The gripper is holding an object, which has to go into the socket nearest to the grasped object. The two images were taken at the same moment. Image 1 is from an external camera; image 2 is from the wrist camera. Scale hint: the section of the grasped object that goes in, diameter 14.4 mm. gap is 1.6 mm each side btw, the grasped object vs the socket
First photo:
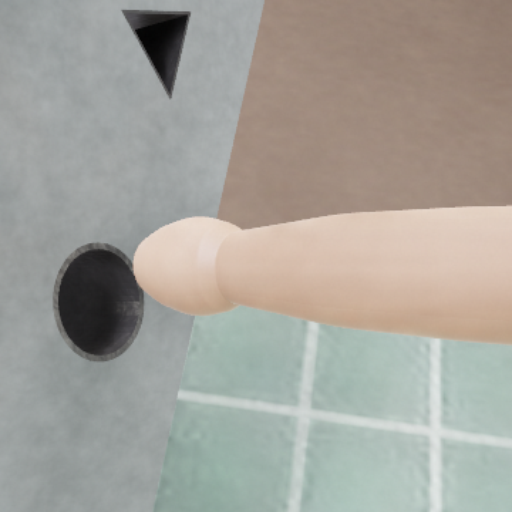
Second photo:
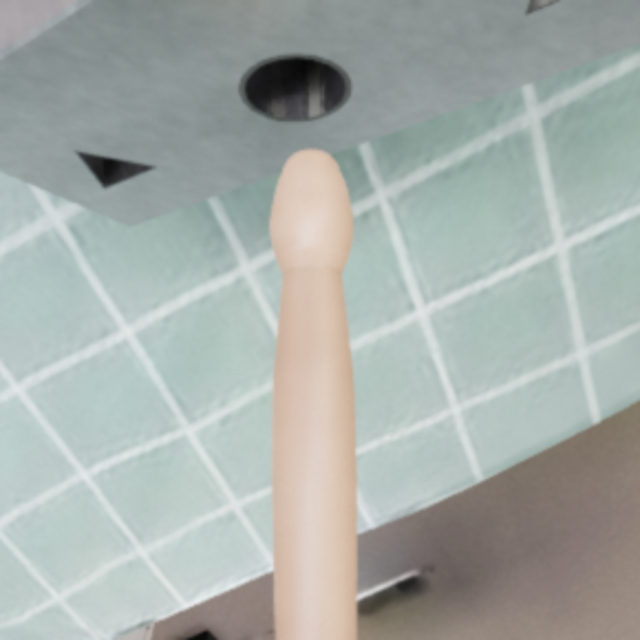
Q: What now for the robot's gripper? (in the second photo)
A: Tilt the object's rear end 2.7° towards the camera, pivoting on its leading end. Move the object 2.4 mm left and 5.4 mm away from the camera. Then slide it straight in.
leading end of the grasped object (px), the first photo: (147, 265)
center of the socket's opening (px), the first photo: (100, 302)
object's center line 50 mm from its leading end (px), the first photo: (439, 274)
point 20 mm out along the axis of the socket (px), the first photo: (187, 302)
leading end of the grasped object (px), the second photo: (311, 155)
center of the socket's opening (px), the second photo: (295, 90)
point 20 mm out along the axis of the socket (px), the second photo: (298, 215)
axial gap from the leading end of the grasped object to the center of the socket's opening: 12.9 mm
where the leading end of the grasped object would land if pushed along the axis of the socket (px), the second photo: (309, 70)
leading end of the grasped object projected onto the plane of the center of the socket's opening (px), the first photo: (93, 267)
